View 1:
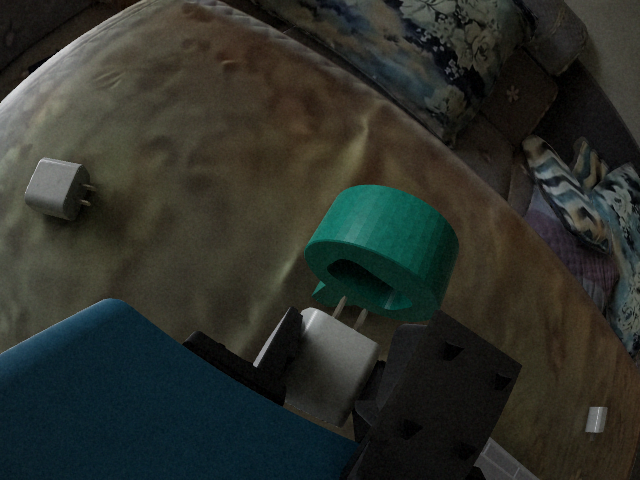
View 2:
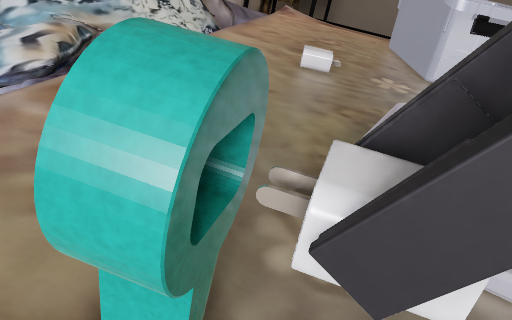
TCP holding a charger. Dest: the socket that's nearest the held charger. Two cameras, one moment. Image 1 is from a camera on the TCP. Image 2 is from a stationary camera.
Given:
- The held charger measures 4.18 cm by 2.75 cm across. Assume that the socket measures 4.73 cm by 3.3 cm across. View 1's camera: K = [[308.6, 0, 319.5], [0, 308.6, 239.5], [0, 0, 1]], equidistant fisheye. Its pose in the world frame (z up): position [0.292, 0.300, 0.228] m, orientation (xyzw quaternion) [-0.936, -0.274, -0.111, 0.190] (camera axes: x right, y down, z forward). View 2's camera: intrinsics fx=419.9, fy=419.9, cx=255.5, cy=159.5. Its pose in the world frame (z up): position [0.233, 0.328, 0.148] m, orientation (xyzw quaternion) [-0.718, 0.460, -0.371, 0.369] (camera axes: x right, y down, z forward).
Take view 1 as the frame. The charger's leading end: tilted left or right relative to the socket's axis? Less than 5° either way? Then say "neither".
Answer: neither
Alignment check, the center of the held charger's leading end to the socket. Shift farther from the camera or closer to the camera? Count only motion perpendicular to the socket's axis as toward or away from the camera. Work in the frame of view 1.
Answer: farther
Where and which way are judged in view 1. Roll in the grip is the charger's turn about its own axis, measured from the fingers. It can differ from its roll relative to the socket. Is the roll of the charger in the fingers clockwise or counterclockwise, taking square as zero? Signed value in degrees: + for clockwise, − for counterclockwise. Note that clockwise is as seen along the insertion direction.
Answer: +1.2
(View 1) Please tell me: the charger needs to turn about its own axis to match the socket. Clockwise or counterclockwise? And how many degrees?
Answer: clockwise, 2.4°
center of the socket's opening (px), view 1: [368, 286]
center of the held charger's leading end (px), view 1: [355, 302]
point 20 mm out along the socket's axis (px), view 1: [352, 319]
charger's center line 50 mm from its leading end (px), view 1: [308, 391]
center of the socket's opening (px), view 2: [226, 174]
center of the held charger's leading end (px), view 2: [263, 181]
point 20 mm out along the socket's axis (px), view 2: [286, 195]
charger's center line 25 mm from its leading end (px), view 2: [345, 209]
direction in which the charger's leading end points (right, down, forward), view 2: [-0.93, -0.30, 0.19]
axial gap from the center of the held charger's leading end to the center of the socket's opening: 12.7 mm
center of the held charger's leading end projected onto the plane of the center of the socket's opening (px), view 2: [223, 168]
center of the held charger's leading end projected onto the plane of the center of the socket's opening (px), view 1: [366, 282]
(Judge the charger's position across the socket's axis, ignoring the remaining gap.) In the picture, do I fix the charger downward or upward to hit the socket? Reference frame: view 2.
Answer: Fix it downward in the picture.
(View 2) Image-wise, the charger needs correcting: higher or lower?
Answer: Lower
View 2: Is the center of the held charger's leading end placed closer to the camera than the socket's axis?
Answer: yes
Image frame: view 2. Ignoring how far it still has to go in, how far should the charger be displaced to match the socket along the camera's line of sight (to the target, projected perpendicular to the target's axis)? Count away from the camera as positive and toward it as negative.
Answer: +5.2 mm
